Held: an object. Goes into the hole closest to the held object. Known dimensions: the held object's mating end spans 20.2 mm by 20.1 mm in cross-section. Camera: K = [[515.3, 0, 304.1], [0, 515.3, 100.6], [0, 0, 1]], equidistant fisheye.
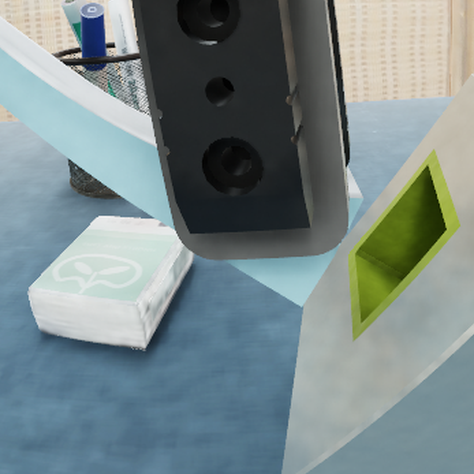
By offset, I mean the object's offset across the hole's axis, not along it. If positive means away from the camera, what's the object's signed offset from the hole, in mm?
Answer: -5 mm
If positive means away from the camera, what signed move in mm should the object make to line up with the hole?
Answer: +5 mm
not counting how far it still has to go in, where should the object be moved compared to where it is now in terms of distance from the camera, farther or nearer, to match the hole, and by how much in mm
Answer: farther, 5 mm
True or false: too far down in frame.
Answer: True
